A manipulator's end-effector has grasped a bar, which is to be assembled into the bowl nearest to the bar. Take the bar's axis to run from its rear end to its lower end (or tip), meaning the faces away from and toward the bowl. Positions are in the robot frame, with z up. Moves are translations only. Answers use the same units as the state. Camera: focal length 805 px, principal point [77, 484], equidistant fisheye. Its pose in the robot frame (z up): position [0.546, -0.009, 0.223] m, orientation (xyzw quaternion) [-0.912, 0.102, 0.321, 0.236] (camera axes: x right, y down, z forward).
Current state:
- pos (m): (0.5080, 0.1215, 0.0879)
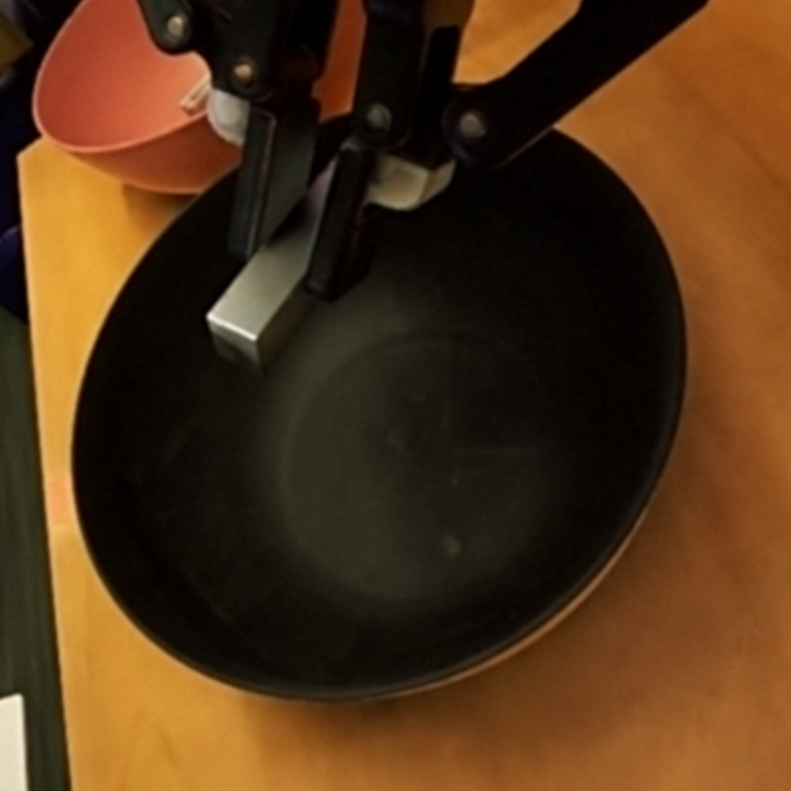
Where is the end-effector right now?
(0.5080, 0.1215, 0.0879)
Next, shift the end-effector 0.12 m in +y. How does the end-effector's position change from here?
(0.0000, 0.1200, 0.0000)
